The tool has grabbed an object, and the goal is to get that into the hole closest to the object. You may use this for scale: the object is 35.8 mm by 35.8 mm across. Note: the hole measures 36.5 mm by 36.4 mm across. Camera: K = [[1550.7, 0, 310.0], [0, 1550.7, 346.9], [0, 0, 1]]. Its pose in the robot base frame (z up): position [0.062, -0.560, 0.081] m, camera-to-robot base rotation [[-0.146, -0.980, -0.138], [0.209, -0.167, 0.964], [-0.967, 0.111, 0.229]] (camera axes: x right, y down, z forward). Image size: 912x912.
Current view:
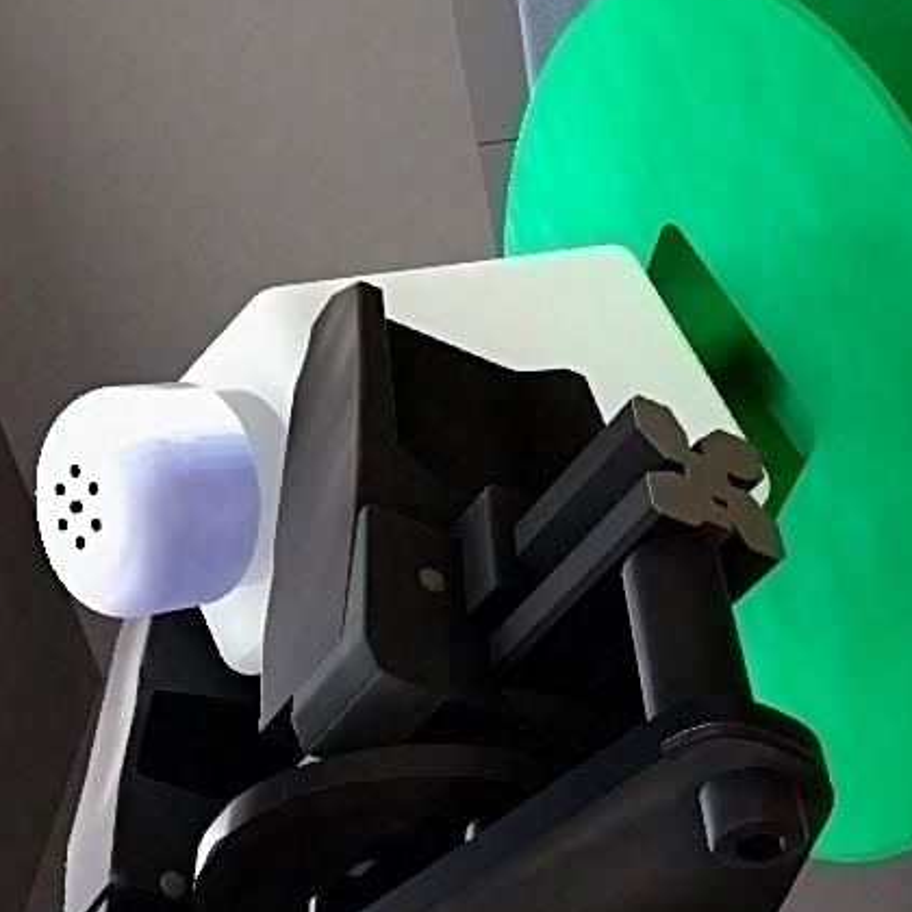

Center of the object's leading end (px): (607, 440)
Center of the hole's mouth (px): (697, 414)
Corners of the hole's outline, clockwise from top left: (667, 212), (823, 430), (726, 612), (599, 402)
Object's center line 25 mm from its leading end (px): (465, 458)
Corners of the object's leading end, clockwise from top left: (461, 399), (632, 238), (786, 490), (584, 635)
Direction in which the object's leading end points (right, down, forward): [0.75, -0.04, 0.66]
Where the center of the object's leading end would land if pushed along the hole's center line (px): (712, 417)
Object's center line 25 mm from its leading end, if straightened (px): (418, 483)
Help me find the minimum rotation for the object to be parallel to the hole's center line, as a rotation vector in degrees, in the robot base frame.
[-23, -8, -5]
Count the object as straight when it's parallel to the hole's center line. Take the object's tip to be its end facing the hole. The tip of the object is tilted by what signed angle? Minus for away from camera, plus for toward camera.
-25°
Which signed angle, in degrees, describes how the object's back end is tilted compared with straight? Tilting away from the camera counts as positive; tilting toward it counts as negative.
-25°
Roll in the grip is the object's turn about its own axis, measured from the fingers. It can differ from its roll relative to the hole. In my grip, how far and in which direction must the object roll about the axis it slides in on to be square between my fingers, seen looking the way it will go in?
7° counterclockwise
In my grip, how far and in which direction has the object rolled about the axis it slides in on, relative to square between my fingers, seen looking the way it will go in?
7° clockwise
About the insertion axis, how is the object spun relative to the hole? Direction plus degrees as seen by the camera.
CW 11°
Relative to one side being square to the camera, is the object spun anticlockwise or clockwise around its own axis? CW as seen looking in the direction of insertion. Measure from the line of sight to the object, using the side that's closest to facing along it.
Anticlockwise
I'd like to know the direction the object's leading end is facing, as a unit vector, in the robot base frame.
[-0.16, 0.80, -0.58]
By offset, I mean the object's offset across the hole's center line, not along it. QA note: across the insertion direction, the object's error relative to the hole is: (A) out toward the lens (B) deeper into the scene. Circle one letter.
A
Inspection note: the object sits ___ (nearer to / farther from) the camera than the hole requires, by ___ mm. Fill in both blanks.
Nearer to, 3.5 mm
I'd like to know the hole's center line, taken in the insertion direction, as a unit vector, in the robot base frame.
[0.00, 0.51, -0.86]
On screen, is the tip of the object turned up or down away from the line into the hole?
down
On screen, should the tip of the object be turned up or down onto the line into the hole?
up
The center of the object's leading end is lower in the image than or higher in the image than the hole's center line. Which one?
Lower
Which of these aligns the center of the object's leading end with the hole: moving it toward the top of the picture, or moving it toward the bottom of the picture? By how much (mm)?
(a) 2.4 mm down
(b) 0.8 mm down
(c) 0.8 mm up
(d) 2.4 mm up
c
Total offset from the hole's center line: 3.6 mm
